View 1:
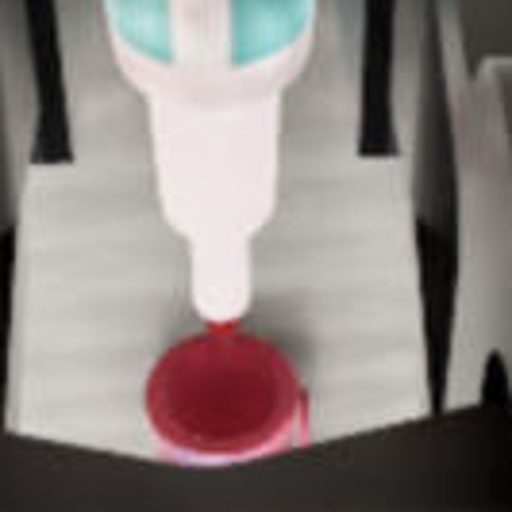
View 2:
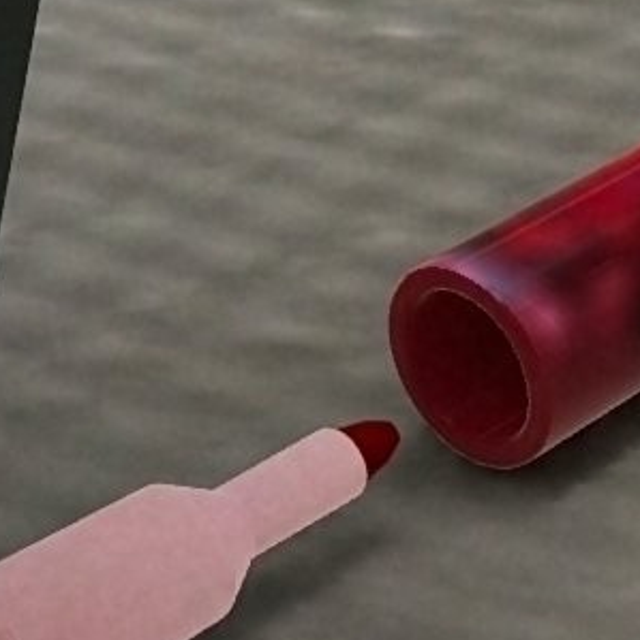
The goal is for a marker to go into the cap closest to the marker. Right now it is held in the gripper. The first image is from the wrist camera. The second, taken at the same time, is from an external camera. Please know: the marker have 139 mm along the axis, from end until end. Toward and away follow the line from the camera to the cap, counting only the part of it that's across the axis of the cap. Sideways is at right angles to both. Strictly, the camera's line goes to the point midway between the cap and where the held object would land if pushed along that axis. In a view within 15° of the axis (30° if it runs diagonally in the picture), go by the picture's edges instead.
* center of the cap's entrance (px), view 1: (221, 389)
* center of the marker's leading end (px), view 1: (222, 331)
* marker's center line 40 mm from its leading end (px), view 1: (210, 18)
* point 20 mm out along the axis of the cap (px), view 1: (214, 258)
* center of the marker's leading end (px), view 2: (390, 433)
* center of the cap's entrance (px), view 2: (464, 369)
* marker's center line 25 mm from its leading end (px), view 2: (114, 592)
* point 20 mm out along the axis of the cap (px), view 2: (253, 493)
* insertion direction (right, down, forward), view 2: [0.66, -0.40, 0.64]
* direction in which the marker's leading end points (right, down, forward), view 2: [0.67, -0.39, 0.63]
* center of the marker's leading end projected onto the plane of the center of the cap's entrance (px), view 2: (464, 389)
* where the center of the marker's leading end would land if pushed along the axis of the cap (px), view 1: (225, 376)
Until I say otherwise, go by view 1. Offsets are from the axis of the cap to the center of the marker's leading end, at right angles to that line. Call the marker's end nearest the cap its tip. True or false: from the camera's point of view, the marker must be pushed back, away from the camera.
False
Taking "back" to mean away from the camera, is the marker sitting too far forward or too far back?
too far back
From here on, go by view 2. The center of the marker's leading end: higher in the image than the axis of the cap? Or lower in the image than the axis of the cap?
lower
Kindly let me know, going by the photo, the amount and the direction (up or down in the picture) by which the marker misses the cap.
Down, 1 mm
